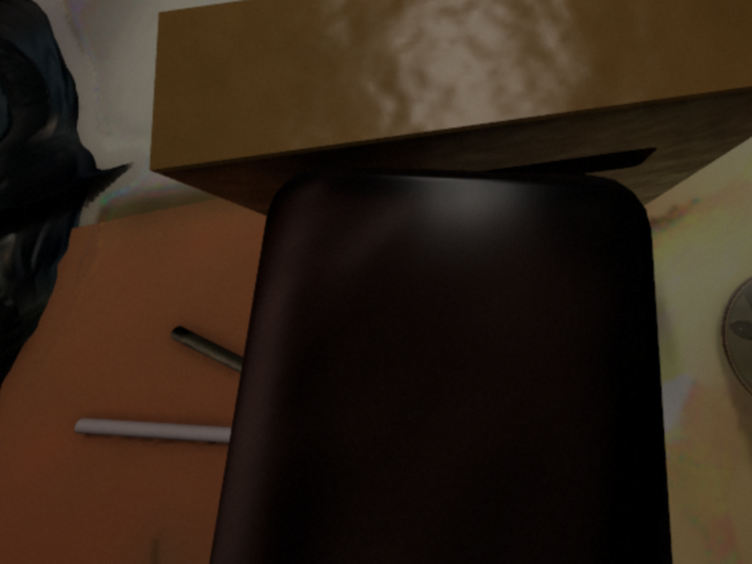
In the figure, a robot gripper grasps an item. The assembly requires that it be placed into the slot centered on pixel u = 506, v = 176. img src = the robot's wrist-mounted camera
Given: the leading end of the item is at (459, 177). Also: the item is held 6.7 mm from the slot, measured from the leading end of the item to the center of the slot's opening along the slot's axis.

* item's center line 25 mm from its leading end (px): (453, 296)
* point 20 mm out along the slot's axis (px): (517, 247)
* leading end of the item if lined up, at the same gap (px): (509, 199)
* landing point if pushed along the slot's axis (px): (456, 148)
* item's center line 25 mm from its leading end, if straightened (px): (475, 295)
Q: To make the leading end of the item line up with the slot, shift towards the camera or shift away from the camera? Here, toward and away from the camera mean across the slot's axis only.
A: away
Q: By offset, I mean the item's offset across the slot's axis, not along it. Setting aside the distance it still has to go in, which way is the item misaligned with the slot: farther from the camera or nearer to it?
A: Nearer
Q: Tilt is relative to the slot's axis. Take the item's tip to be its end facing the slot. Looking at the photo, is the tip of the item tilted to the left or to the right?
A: To the right.
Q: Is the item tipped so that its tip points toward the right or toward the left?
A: Its tip points toward the right.
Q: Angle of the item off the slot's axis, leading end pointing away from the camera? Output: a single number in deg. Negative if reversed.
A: +0.8
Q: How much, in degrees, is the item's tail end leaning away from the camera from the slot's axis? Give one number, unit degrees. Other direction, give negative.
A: -0.8
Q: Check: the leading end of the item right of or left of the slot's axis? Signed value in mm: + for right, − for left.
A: -11.3
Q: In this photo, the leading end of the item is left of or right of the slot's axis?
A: left
